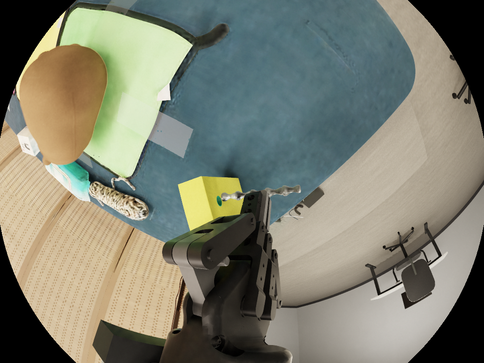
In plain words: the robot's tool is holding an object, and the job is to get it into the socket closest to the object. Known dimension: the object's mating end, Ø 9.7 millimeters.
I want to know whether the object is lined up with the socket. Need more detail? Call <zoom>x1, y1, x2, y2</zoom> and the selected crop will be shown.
<zoom>170, 150, 270, 250</zoom>
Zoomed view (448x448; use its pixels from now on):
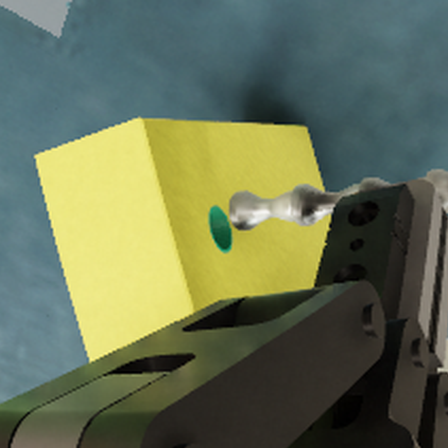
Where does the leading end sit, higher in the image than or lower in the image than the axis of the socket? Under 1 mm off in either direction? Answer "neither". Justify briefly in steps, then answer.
Leading end at (239, 211), socket at (220, 229)
Gap along the axis ≈ 7.4 mm
Pushed straight in, it lands at (212, 218)
Its miss has a component of 12.4 px toward the top of the picture
Scale that way ≈ 3.98 px/mm
Offset = 12.4 / 3.98 = 3.1 mm
So: higher
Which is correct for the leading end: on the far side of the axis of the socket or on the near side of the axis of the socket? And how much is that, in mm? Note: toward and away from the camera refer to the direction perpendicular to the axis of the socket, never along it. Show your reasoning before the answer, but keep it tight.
Leading end at (239, 211), socket at (220, 229)
Gap along the axis ≈ 7.4 mm
Pushed straight in, it lands at (212, 218)
Its miss has a component of 4.7 px to the near side
Scale that way ≈ 1.71 px/mm
Offset = 4.7 / 1.71 = 2.7 mm
So: 2.7 mm to the near side
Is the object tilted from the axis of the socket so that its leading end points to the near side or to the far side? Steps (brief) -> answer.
If it were straight, the object would be seen about 66° from end-on
It's seen about 55° from end-on
Its back end leans 66 - 55 = 11° to the near side, so its leading end points to the far side
So: far side
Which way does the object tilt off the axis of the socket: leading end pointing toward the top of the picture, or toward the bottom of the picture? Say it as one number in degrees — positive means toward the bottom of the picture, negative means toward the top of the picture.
-8
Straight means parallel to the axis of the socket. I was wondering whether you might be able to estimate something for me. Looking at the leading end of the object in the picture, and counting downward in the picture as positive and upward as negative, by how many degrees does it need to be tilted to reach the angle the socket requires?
+8°
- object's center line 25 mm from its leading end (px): (328, 202)
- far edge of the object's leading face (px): (250, 209)
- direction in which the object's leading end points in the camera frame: [-0.87, 0.13, 0.48]
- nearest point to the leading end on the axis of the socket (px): (246, 222)
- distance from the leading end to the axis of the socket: 4.1 mm
